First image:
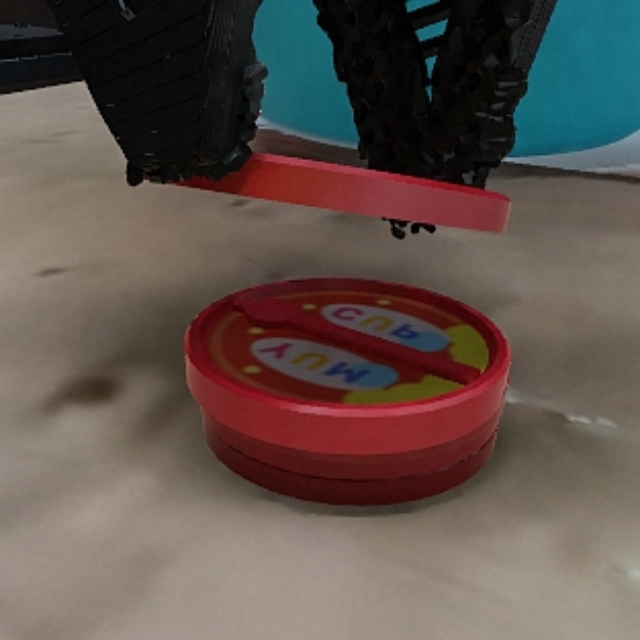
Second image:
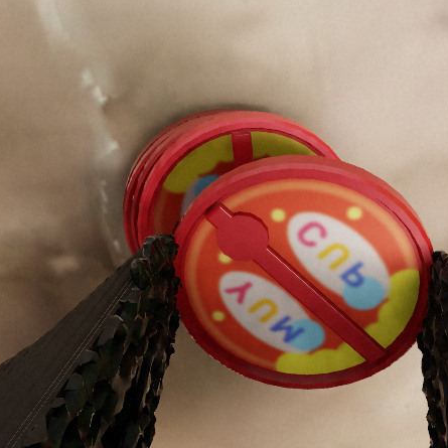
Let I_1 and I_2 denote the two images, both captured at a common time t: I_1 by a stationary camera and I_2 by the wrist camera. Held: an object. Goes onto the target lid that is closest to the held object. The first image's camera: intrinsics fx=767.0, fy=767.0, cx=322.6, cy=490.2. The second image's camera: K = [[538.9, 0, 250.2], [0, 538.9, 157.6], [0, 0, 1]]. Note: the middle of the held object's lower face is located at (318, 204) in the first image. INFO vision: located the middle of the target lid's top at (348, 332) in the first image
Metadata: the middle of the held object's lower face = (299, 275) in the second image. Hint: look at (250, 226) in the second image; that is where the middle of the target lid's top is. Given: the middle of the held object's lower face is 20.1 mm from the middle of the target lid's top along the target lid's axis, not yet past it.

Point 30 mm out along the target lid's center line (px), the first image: (359, 119)
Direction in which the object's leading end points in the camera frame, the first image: [-0.14, 0.92, 0.36]
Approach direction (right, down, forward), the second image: [-0.15, -0.31, 0.94]
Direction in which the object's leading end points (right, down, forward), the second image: [0.11, -0.39, 0.92]
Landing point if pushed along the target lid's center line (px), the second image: (278, 229)
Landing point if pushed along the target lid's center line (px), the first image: (315, 342)
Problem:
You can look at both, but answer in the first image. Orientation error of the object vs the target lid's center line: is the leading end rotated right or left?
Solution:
Left
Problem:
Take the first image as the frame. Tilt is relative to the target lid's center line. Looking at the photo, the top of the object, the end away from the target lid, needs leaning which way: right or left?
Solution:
left
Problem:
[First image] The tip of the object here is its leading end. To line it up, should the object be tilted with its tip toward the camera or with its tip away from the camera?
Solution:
Tilt it 14.1° with its tip away from the camera.
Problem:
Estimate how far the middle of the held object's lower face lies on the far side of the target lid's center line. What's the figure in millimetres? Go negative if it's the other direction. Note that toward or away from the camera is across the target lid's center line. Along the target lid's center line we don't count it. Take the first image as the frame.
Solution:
-4.3
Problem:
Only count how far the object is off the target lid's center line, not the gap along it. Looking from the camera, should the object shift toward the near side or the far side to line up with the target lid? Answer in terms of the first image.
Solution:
Far side
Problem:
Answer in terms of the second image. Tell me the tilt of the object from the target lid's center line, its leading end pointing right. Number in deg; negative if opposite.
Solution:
15.3
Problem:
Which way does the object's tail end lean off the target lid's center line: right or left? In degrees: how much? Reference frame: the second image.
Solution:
15.3 deg left
